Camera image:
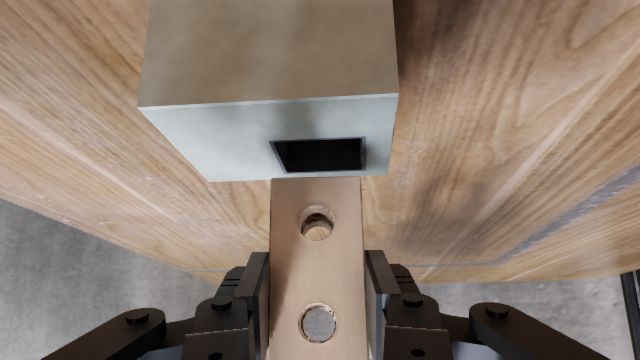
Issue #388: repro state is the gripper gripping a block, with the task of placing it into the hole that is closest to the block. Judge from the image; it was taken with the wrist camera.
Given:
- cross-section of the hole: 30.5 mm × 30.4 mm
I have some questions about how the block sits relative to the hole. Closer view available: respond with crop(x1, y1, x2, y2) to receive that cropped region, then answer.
crop(170, 50, 480, 360)
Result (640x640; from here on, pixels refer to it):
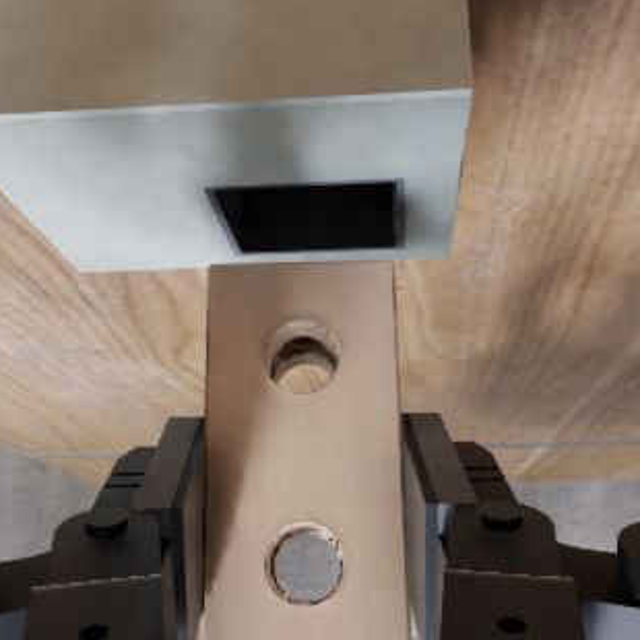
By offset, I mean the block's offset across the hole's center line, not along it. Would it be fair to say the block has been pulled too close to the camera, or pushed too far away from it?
pulled
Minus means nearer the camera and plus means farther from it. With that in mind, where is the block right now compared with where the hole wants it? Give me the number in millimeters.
-1 mm
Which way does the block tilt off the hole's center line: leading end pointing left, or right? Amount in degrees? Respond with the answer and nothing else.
0.2° left
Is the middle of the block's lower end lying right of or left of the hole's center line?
left
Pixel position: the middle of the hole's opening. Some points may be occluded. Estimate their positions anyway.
(312, 220)
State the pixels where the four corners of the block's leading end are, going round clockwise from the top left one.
(207, 262), (394, 258), (385, 310), (226, 313)
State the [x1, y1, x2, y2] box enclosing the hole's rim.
[212, 181, 397, 253]
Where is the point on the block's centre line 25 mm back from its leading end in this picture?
(305, 433)
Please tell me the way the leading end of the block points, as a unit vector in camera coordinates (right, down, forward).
[-0.01, -0.95, 0.32]
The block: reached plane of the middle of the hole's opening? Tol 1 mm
no
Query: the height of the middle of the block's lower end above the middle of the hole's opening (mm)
13
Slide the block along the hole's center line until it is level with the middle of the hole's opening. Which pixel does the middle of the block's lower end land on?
(302, 217)
